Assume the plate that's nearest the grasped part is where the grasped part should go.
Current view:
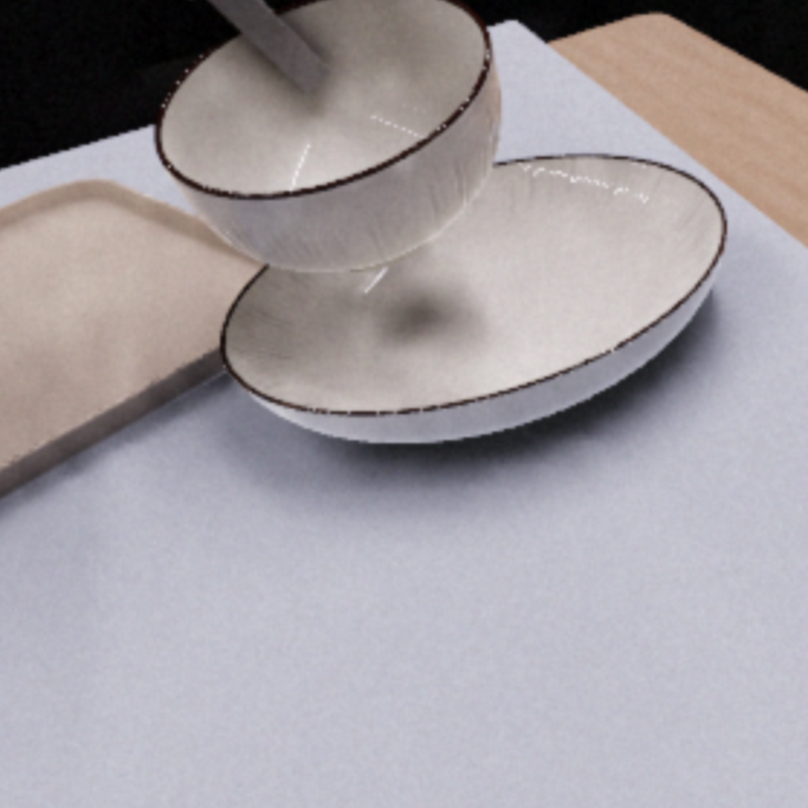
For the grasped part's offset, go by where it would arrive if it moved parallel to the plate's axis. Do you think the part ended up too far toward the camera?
No
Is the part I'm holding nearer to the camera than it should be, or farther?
It's farther than it should be.
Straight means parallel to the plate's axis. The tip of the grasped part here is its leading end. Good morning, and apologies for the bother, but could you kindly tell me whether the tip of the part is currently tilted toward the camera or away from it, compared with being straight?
Away
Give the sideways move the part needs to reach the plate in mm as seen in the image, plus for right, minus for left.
+27.6 mm
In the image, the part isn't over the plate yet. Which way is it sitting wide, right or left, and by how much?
Left, 27.6 mm
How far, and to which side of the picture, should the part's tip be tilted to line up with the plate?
3° to the left
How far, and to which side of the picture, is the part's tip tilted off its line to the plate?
3° to the right
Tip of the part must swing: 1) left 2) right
1
